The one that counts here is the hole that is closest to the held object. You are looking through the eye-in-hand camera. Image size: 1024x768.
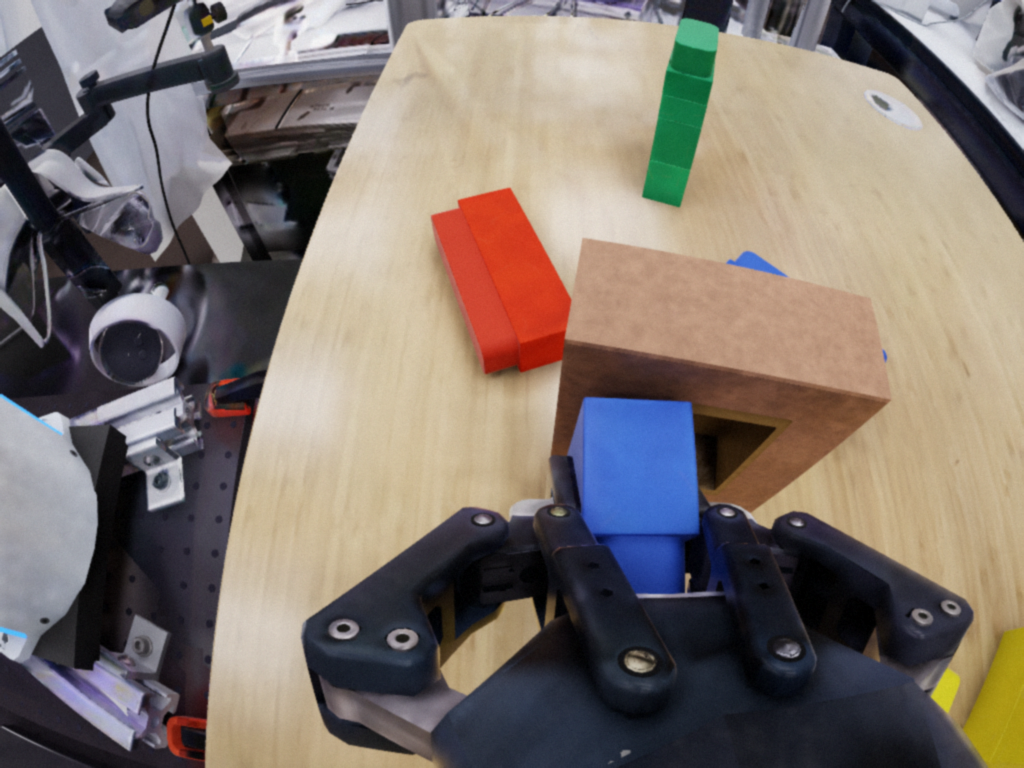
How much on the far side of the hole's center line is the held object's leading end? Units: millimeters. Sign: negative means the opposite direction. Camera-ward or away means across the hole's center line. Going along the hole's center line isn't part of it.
-22
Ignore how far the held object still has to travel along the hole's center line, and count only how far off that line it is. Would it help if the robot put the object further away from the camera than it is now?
Yes
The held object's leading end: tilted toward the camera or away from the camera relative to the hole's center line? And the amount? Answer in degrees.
6° toward
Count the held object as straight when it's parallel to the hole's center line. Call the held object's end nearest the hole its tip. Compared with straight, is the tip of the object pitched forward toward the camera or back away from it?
The tip is pitched forward toward the camera.
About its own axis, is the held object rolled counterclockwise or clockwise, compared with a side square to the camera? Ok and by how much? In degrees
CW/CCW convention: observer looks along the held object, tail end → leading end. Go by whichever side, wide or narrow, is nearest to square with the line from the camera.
11° clockwise
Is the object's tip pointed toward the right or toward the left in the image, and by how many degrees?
Toward the left, 7°
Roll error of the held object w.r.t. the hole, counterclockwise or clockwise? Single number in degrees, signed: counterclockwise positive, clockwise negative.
-1
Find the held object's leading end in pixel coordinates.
(619, 437)
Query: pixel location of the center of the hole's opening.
(702, 457)
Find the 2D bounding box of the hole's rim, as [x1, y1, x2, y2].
[642, 411, 777, 490]
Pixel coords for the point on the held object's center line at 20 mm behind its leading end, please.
(620, 495)
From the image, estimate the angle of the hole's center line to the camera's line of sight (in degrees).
67
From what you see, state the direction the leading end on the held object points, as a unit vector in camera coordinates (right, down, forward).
[0.06, -0.90, 0.43]
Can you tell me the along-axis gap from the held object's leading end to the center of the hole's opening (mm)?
5
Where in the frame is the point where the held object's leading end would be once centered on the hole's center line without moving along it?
(701, 468)
